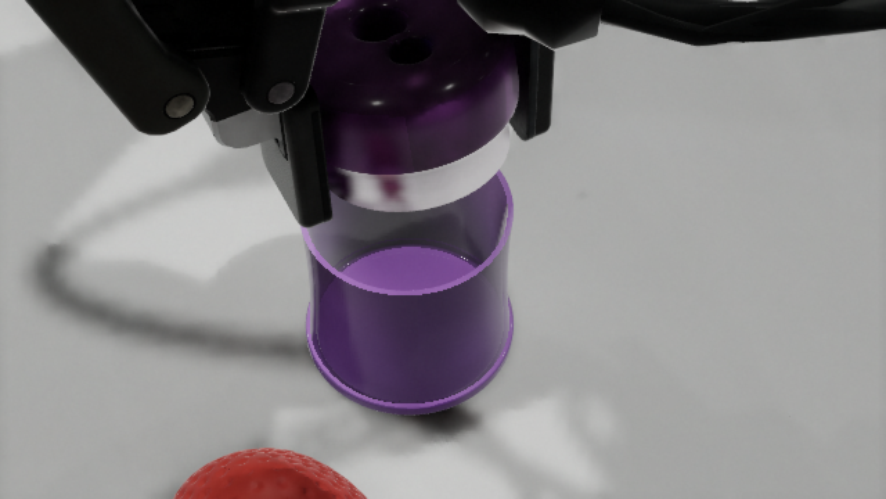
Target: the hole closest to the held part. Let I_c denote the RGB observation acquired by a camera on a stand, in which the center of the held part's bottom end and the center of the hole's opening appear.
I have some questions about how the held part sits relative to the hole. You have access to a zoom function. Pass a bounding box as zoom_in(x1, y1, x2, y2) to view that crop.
zoom_in(170, 0, 550, 380)
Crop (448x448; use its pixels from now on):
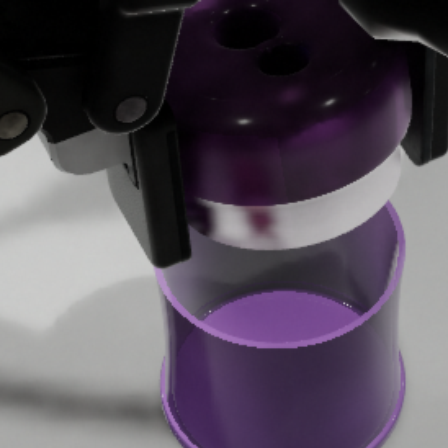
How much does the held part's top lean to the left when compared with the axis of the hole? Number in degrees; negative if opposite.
+7
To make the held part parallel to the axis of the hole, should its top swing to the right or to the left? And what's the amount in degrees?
7° right
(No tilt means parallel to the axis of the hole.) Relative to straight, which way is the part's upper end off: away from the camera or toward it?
Its upper end is off away from the camera.
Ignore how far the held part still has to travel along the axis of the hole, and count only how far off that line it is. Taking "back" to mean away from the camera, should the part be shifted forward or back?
forward
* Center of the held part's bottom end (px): (286,174)
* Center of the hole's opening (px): (278,245)
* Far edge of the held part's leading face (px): (286,105)
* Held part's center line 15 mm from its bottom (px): (274,104)
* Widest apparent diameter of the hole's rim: 240 px
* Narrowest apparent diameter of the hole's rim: 185 px
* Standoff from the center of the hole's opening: 5.8 mm
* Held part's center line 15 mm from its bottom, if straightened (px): (285,114)
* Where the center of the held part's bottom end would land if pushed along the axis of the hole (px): (286,195)
